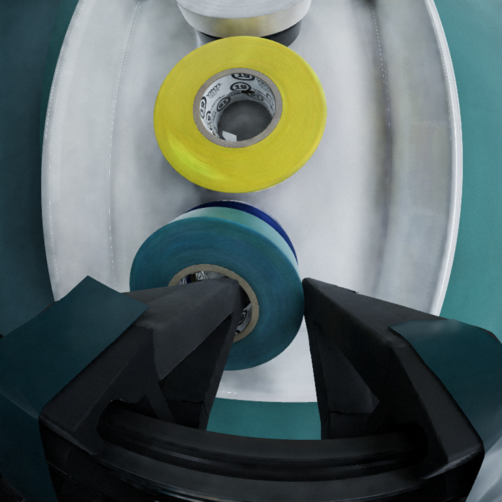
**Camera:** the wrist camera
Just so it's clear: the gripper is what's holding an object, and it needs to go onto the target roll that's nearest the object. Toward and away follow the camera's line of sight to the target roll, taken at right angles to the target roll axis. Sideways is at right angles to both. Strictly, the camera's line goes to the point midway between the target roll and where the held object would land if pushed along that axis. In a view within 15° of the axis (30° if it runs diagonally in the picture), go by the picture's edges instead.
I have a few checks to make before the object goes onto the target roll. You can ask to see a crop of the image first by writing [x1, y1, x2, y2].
[70, 140, 320, 390]
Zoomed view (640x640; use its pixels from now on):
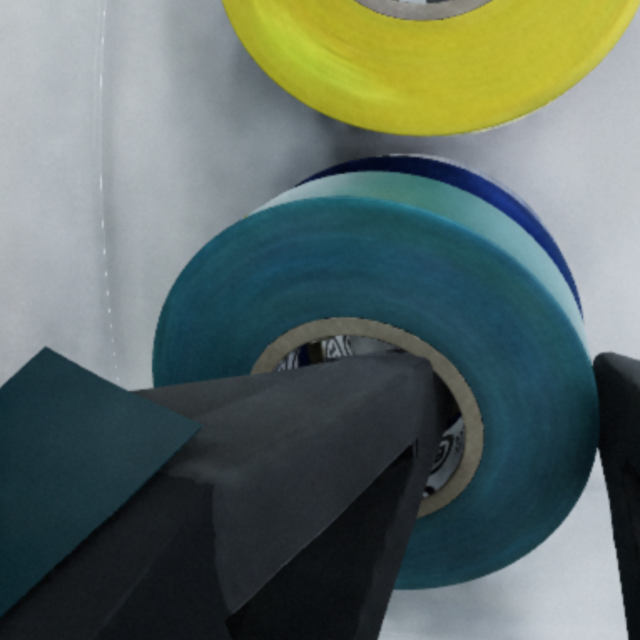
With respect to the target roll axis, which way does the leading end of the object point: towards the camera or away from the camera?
Towards
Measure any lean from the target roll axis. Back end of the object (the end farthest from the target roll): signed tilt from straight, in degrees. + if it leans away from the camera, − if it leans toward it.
8°
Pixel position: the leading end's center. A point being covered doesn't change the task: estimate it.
(383, 373)
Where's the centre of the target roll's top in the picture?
(395, 346)
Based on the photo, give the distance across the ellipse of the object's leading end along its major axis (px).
396 px
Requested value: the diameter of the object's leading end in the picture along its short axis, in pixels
343 px
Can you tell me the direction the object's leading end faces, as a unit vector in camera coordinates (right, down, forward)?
[0.09, -0.35, 0.93]
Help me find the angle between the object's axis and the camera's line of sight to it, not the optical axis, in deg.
31 degrees
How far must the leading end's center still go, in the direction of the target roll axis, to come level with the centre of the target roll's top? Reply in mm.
15 mm
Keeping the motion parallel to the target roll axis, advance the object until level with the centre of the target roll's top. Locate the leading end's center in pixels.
(397, 347)
